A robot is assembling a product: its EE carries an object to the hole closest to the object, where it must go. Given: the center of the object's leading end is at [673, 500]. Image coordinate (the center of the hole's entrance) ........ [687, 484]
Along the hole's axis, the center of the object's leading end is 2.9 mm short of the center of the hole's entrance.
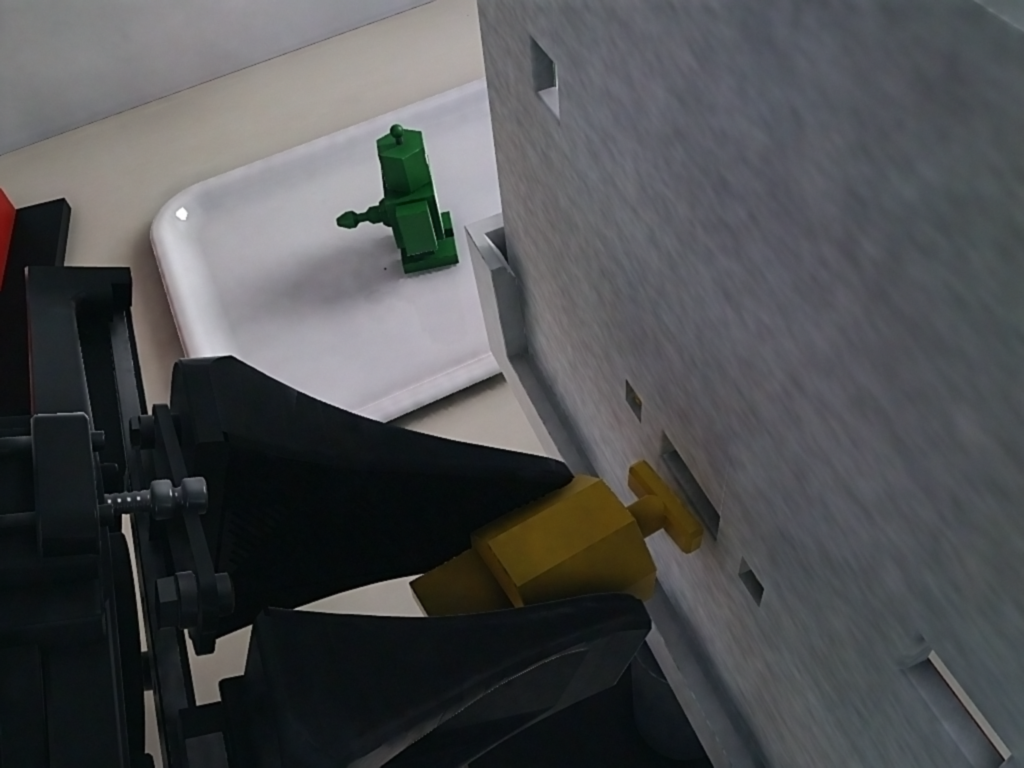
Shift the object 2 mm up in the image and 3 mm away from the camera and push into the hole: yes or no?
No. That move goes the wrong way. Tilt the object's back end 7° up in the image and 6° away from the camera, pivoting on its leading end. Move the object 2 mm up in the image and 3 mm towards the camera. Then push it straight in.
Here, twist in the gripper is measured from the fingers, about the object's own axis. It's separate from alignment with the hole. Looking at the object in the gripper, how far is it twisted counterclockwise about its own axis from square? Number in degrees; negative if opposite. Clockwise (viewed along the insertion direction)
-1
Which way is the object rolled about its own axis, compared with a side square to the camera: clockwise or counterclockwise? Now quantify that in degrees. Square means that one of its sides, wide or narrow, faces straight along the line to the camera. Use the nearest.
25° counterclockwise
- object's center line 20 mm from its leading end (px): [588, 549]
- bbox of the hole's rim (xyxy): [660, 430, 717, 539]
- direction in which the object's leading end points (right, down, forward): [0.86, -0.43, 0.30]
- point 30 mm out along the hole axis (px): [545, 540]
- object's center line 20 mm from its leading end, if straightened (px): [580, 538]
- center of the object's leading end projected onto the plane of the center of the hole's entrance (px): [686, 495]
